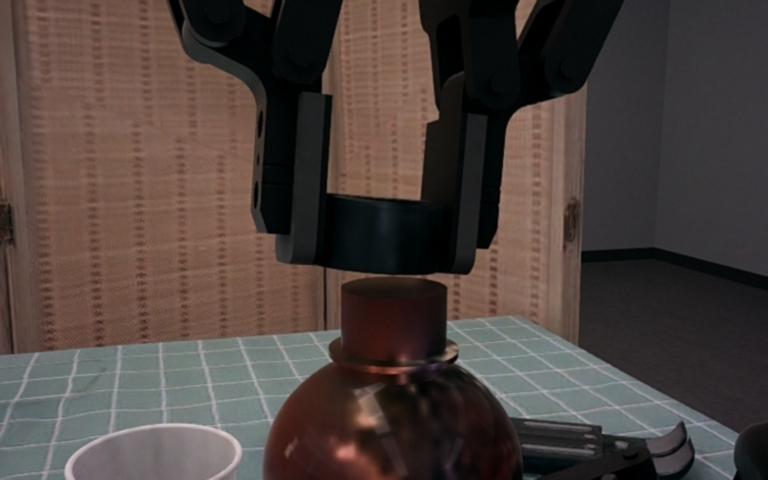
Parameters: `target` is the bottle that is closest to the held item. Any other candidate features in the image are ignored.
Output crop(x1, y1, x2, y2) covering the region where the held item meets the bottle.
crop(270, 130, 540, 400)
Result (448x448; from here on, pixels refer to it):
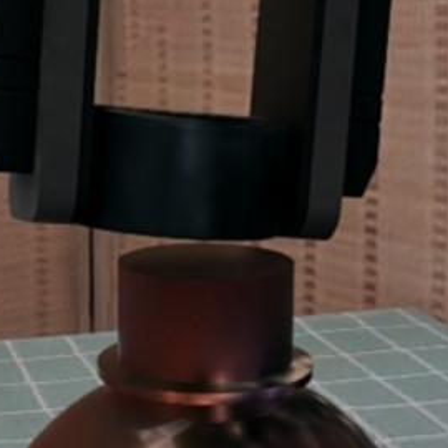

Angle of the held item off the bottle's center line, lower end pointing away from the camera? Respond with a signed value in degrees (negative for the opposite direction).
-5

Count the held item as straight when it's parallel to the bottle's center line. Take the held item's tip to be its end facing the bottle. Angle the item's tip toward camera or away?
away

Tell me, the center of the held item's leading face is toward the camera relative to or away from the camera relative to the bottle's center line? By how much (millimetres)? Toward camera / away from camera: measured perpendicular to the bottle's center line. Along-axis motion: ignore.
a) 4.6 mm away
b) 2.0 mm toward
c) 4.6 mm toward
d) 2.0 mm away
d

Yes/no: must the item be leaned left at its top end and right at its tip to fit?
yes
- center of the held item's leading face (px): [170, 226]
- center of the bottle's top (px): [206, 260]
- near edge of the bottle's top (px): [207, 281]
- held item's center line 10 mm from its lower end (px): [176, 157]
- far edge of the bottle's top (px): [205, 242]
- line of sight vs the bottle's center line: 77°
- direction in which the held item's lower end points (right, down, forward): [-0.08, 0.99, 0.07]
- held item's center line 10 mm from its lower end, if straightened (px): [171, 157]
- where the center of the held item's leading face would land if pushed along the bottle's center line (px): [170, 257]
